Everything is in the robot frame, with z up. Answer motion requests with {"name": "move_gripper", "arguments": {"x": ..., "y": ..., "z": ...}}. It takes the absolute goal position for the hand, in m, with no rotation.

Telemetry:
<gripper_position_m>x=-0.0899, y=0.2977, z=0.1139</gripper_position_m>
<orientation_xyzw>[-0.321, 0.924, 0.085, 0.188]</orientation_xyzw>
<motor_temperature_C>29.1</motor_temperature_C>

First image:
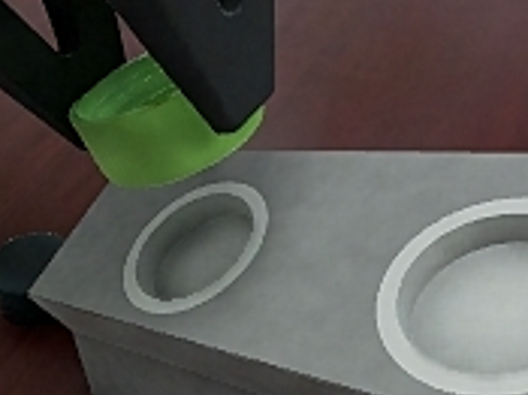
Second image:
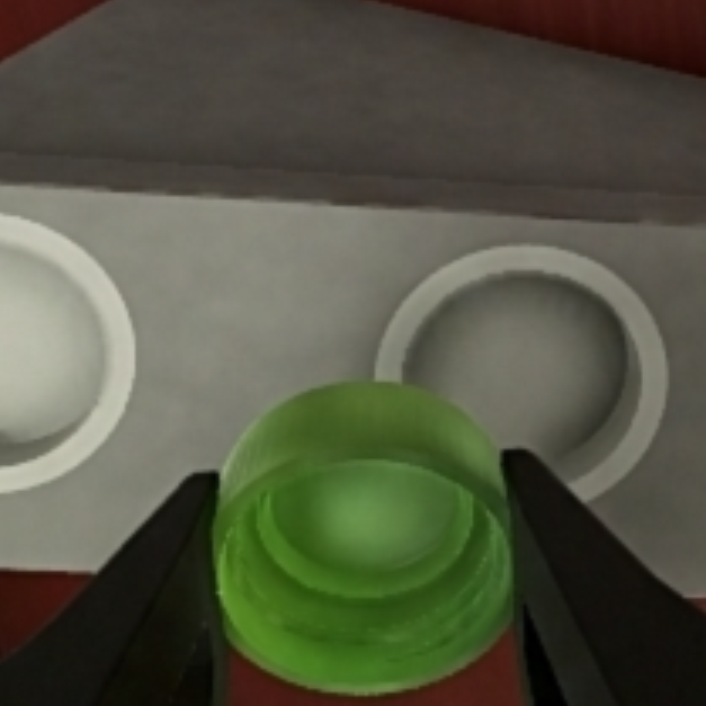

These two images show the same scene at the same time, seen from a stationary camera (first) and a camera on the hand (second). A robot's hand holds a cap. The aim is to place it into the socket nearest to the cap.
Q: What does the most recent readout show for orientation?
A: [-0.321, 0.924, 0.085, 0.188]
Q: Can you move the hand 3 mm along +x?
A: {"name": "move_gripper", "arguments": {"x": -0.0869, "y": 0.2977, "z": 0.1139}}
